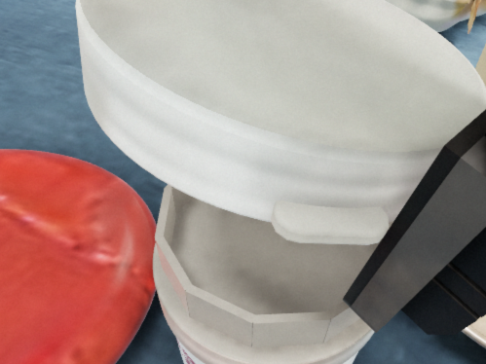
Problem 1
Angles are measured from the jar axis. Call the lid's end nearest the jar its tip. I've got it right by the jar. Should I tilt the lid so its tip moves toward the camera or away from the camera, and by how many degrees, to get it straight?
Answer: Tip away from the camera, 3°
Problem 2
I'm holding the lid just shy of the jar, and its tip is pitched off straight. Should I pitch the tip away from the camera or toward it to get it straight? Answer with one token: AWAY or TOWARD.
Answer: AWAY
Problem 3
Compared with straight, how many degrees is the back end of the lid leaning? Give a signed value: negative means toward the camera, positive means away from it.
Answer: +3°
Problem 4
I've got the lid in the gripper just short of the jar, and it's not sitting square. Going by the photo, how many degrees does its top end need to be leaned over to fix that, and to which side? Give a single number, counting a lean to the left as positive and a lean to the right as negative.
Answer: 8°
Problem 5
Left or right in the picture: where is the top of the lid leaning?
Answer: Right
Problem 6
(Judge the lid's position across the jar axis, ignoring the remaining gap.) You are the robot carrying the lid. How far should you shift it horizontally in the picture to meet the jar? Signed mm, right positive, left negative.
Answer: +1.2 mm
